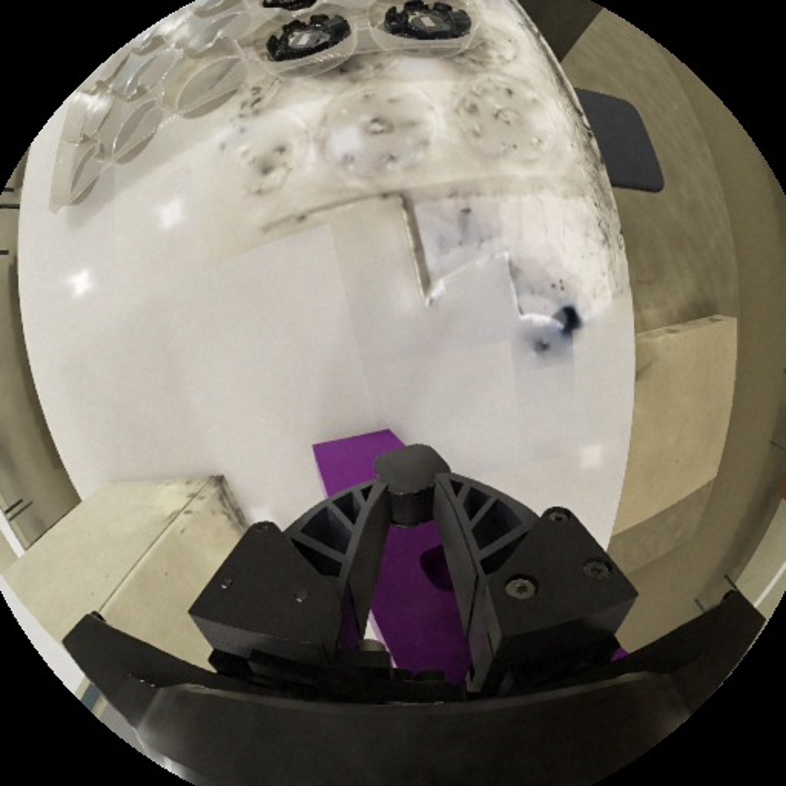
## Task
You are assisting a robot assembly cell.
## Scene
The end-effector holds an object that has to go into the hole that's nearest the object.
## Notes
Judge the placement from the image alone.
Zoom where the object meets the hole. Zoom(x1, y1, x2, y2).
zoom(300, 420, 550, 670)
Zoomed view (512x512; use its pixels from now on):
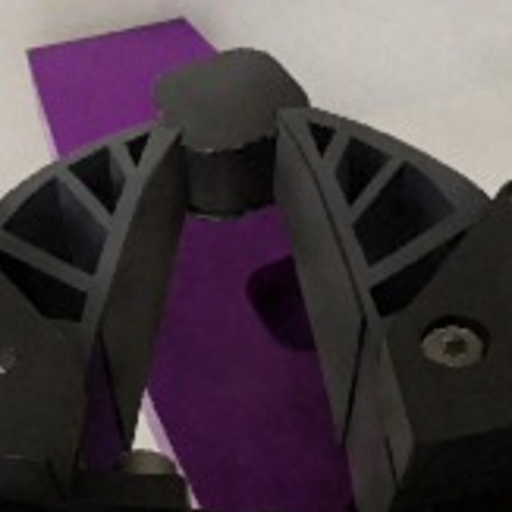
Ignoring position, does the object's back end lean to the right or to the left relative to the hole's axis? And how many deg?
right, 1°
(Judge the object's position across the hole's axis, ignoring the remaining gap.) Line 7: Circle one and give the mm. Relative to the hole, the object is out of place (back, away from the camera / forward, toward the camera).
Back, away from the camera, 12.5 mm
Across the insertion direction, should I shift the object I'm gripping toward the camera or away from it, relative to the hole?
I should shift it toward the camera.
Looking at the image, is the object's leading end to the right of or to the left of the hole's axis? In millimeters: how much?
left, 18.4 mm
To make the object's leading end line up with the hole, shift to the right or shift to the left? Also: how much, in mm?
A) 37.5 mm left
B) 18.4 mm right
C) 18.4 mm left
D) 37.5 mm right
B
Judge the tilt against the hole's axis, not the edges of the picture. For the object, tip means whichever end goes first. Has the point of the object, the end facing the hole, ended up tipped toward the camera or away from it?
Away from it
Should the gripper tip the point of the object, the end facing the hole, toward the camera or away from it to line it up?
Toward the camera
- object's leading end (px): x=232, y=169
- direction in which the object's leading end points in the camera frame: [0.07, 0.90, 0.44]
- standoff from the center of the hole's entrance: 26.5 mm
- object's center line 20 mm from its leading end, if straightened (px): x=227, y=88
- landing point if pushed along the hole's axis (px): x=235, y=255
